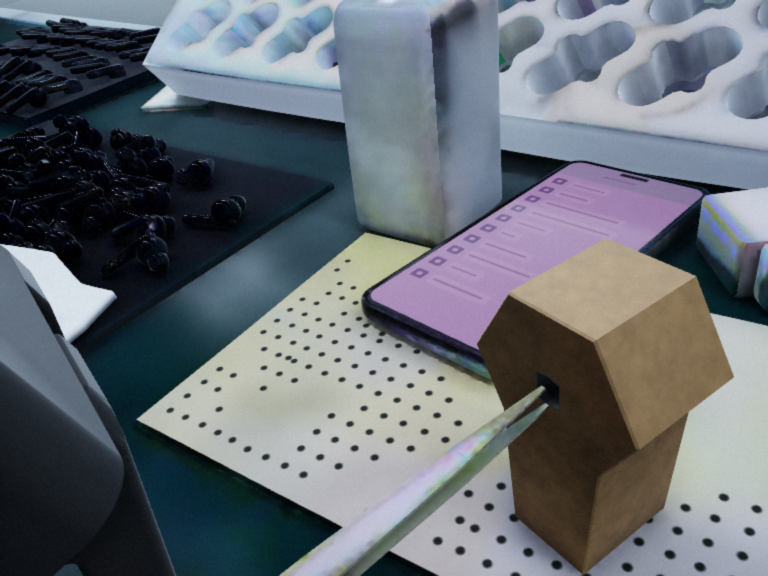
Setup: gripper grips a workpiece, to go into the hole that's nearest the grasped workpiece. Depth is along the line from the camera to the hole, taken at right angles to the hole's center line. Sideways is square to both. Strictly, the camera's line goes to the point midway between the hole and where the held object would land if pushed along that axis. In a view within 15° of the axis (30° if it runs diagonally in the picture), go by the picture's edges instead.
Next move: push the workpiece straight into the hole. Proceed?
No. Swing the workpiece's rear end 4° toward the top of the picture and 7° to the near side, pivoting on its leading end. Twist it 5° clockwise, as seen from its rear end. Shift the workpiece 1 mm toward the top of the picture. Then guide it straight in.
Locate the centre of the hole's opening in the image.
(548, 391)
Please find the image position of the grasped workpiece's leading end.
(545, 396)
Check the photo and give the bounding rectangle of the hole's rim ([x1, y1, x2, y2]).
[537, 372, 559, 410]
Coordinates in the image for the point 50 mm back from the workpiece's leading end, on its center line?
(368, 535)
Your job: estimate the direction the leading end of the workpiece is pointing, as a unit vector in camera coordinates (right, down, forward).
[0.79, -0.51, 0.35]
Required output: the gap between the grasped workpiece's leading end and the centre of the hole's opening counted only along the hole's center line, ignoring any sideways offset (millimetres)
1 mm
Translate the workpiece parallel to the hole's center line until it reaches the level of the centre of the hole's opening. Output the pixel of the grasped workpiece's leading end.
(550, 393)
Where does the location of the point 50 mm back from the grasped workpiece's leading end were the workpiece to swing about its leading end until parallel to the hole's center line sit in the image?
(363, 516)
